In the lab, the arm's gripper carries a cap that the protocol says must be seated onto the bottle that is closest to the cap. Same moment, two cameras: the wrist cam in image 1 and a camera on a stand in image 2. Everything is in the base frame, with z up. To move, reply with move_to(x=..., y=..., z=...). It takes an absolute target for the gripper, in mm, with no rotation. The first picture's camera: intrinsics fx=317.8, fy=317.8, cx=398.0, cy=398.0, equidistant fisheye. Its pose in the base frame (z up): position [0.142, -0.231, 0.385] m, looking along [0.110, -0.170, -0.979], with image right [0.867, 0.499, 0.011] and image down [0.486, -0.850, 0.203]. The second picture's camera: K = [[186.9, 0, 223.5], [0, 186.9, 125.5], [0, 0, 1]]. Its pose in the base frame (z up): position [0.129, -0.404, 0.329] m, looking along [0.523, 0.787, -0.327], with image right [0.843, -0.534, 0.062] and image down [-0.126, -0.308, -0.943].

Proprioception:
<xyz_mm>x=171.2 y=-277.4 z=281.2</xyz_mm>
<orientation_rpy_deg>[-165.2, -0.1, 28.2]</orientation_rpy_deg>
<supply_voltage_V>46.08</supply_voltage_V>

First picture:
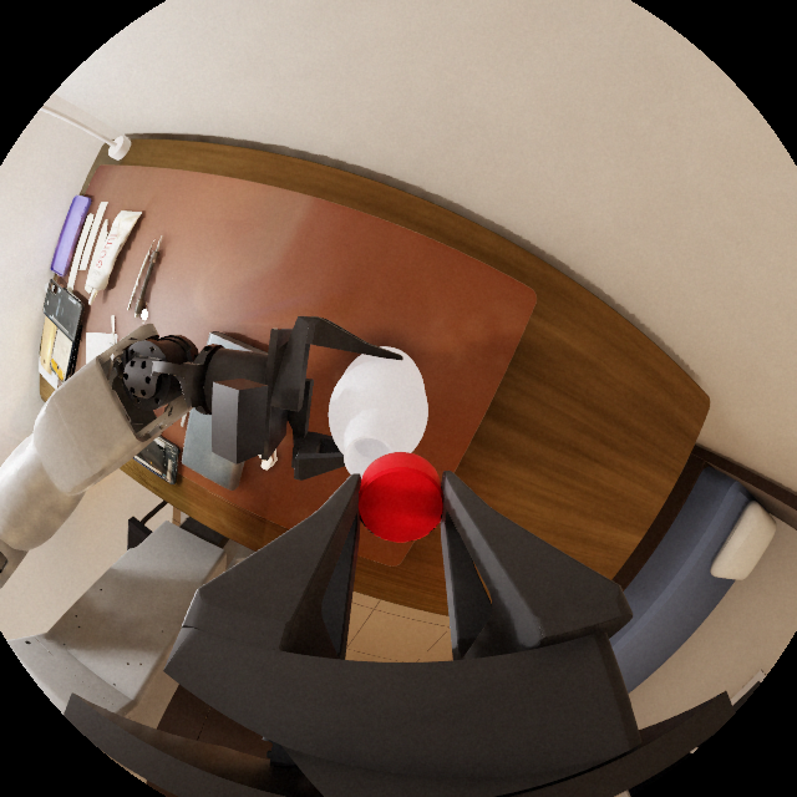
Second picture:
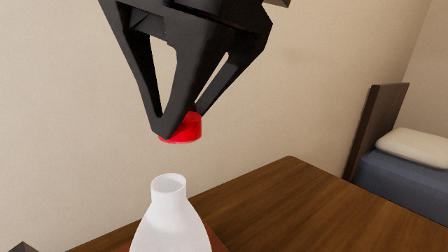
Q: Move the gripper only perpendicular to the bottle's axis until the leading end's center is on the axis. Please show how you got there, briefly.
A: Now at x=171.2 y=-277.4 z=281.2
Move by x=-12.0 y=-8.0 z=0.0
x: 171.2 - 12.0 = 159.2
y: -277.4 - 8.0 = -285.4
z: 281.2 + 0.0 = 281.2
=> move_to(x=159.2, y=-285.4, z=281.2)

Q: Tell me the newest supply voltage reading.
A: 46.08 V

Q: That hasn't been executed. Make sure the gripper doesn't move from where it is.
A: move_to(x=171.2, y=-277.4, z=281.2)
